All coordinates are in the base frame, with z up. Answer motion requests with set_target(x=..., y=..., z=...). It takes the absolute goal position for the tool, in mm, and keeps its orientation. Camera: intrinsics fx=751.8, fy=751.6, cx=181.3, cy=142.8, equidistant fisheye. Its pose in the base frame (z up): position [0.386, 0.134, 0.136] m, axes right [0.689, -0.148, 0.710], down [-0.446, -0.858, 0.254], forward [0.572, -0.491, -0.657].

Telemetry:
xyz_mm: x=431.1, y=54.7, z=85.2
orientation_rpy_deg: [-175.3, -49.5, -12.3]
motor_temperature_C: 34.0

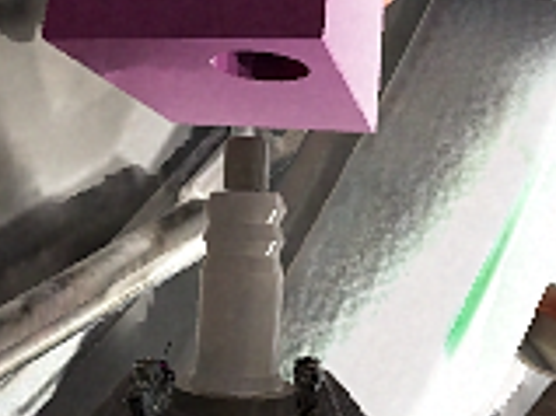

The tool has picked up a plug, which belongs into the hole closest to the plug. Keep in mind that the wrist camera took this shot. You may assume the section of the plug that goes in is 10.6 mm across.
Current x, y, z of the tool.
x=431.1, y=54.7, z=85.2
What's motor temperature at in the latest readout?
34.0 C
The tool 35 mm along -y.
set_target(x=431.1, y=19.7, z=85.2)
